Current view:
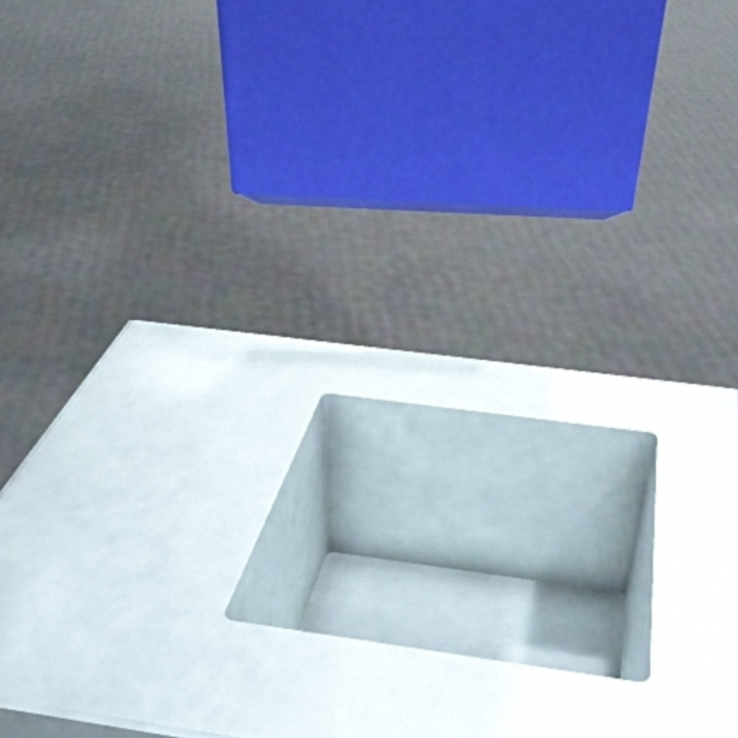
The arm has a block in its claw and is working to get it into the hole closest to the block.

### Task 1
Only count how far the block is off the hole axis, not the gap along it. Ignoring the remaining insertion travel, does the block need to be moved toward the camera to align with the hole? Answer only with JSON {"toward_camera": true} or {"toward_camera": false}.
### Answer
{"toward_camera": true}
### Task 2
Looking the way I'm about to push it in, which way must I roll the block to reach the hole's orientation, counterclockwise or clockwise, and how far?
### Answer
Clockwise, 7°.
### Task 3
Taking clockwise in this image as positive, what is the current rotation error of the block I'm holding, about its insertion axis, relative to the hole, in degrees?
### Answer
-7°
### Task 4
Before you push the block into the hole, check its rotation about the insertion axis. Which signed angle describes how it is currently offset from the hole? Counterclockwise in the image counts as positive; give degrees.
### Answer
+7°
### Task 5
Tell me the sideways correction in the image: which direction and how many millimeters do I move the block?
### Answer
Right, 6 mm
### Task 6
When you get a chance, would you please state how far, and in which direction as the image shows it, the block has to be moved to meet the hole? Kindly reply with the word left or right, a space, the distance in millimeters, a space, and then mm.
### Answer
right 6 mm
